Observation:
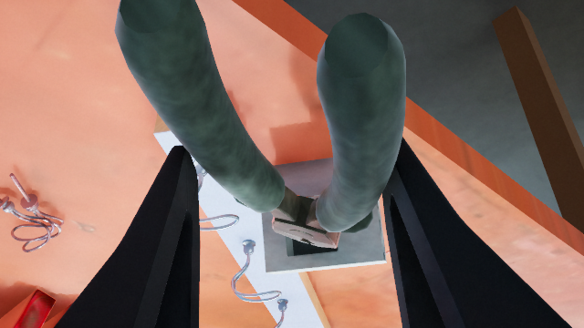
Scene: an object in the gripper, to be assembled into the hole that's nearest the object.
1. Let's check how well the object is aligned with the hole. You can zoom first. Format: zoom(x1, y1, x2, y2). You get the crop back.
zoom(260, 180, 370, 290)
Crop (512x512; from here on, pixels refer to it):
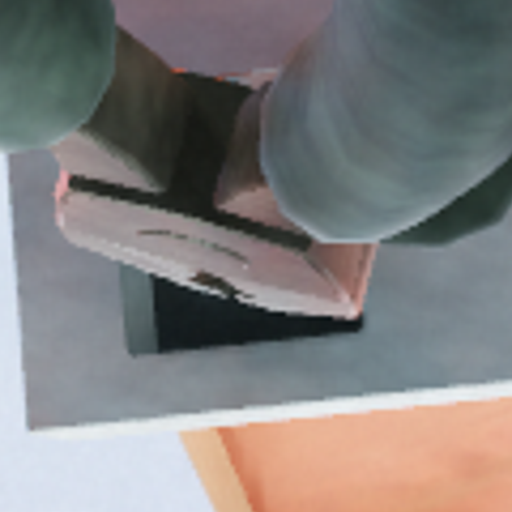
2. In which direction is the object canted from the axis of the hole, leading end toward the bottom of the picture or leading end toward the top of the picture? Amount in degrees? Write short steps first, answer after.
Leading end at (240,276)
50 mm back along its center line: (210,164)
If it were straight, that would be at (130,212)
The difference has a component of 46.4 px toward the top of the picture
At about 13.61 px/mm, that's 46.4 / 13.61 = 3.4 mm
Its rear end leans asin(3.4 / 50) = 4° that way, so its leading end points toward the bottom of the picture
Answer: 4° down
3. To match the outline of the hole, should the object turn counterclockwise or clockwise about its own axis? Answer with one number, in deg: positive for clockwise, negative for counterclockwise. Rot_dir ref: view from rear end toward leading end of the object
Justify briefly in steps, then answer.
Across its leading end, its midline runs from (193,263) to (287,289)
Matched to the hole, that would run from (192,280) to (288,271)
So it's rolled about 21° clockwise
Answer: -21
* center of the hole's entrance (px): (238,279)
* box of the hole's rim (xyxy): [115, 201, 365, 357]
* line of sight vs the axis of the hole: 11°
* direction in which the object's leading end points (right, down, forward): [0.08, 0.30, 0.95]
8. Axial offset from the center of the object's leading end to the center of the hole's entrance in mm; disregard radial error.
Unclear from nearly end-on: probably 0 to 7 mm. A look from the side would help.
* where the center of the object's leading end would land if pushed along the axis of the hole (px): (243,277)
